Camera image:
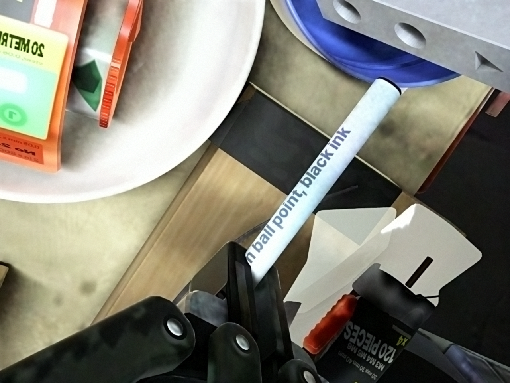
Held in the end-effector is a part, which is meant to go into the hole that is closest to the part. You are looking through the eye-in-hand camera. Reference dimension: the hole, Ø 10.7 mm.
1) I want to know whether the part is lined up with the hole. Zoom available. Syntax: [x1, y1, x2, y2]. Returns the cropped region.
[260, 0, 460, 200]
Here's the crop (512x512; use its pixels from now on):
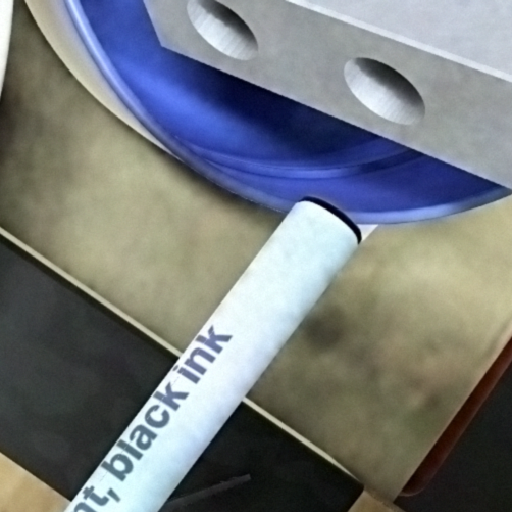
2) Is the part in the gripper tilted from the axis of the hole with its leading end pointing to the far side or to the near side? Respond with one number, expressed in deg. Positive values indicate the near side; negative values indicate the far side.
7
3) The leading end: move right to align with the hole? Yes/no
no
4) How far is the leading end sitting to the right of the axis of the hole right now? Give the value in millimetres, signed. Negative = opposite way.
3.9
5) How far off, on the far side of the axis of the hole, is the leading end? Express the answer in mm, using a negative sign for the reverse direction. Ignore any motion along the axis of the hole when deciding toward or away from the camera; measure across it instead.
-0.4
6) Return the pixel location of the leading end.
(333, 215)
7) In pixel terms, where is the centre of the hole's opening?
(384, 91)
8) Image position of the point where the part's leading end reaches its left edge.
(303, 193)
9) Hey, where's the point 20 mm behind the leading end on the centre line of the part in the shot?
(225, 359)
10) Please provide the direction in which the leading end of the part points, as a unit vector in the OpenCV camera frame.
[0.60, -0.80, -0.05]
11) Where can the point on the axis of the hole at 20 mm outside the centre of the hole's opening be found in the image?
(279, 229)
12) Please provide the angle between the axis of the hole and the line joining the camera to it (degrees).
63°
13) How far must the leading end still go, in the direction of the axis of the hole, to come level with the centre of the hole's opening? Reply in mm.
15.3 mm
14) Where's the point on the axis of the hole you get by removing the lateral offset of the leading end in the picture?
(304, 196)
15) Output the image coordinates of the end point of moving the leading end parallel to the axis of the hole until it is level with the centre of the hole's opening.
(413, 110)
